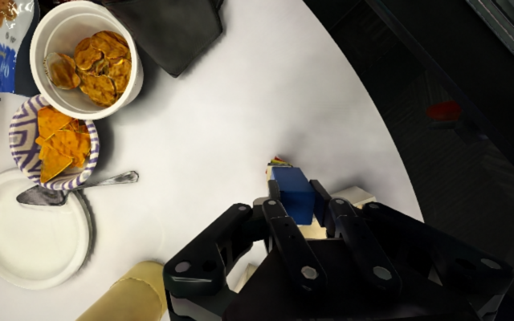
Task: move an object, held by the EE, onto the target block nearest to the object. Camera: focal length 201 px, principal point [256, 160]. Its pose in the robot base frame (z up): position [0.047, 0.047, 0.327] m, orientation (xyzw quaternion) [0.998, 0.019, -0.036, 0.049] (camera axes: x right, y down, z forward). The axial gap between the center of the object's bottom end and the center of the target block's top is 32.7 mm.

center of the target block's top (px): [278, 177]
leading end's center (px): [284, 179]
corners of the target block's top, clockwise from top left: [267, 165], [291, 166], [290, 190], [266, 189]
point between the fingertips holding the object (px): [292, 189]
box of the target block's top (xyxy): [266, 165, 291, 190]
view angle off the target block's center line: 11°
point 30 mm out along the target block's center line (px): [279, 183]
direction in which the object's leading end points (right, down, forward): [-0.01, -0.29, 0.96]
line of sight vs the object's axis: 24°
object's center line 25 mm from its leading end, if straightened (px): [286, 185]
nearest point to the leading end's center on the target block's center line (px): [280, 183]
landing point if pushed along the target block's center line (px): [282, 174]

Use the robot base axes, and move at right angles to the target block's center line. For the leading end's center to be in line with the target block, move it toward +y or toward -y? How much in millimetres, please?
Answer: 4.1 mm -y

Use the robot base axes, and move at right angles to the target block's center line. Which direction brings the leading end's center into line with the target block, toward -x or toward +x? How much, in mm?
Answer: 4.6 mm -x

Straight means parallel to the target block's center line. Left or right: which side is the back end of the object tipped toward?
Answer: Right

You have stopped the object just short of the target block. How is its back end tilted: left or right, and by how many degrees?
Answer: Right, 5°

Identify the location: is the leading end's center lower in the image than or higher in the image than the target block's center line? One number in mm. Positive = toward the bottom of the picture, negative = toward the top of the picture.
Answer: -4.0

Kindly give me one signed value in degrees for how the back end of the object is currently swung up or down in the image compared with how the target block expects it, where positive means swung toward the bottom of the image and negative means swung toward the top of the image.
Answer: +11°

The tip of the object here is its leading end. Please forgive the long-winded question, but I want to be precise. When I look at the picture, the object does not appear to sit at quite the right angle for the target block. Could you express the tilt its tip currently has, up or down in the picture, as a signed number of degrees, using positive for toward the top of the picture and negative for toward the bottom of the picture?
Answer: +11°

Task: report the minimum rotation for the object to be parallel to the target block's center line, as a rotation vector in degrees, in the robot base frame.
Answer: [-11, -5, 0]

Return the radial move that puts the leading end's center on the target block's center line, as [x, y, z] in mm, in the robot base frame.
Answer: [-4.6, -4.1, 0.0]

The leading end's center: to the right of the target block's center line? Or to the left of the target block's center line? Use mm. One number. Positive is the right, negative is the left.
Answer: 4.7
